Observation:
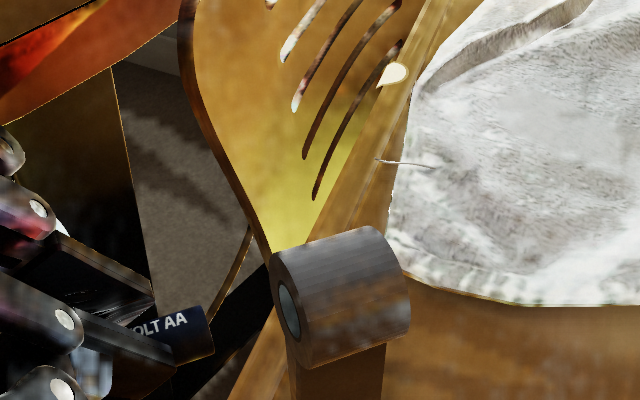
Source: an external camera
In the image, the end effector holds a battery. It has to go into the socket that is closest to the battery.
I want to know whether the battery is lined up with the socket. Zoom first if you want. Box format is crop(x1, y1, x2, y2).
crop(120, 190, 310, 380)
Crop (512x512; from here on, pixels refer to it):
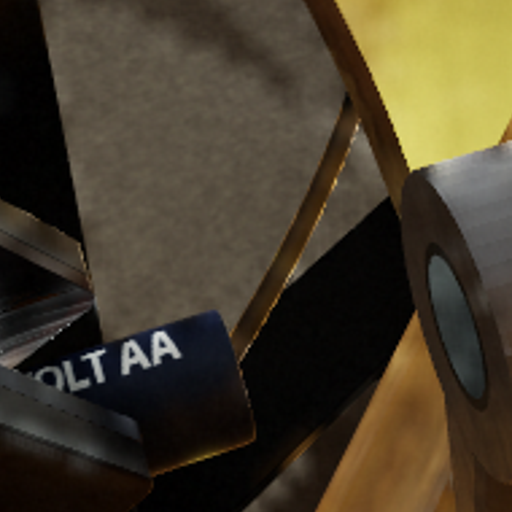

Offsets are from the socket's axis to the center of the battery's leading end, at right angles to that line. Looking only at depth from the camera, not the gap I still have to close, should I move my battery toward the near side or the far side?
Toward the near side.

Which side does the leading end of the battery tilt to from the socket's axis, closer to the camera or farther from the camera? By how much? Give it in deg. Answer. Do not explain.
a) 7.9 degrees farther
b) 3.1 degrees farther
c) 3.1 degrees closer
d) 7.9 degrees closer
c

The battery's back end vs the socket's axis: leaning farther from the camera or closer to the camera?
farther

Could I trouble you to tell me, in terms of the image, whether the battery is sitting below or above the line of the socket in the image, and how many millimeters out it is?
Above, 2 mm

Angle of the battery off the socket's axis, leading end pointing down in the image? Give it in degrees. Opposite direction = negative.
-0.3

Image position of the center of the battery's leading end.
[239, 373]

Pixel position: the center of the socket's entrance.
[455, 326]

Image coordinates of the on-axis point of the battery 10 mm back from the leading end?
[143, 404]

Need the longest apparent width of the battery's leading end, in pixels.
139 px

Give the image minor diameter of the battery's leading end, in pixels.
9 px

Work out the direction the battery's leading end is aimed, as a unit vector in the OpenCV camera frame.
[0.93, -0.27, 0.26]

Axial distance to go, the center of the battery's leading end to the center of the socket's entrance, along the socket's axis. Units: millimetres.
22 mm

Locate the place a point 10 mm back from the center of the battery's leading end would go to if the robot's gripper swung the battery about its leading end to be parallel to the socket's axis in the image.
[143, 403]

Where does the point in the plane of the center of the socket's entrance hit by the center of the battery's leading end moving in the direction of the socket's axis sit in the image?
[439, 309]
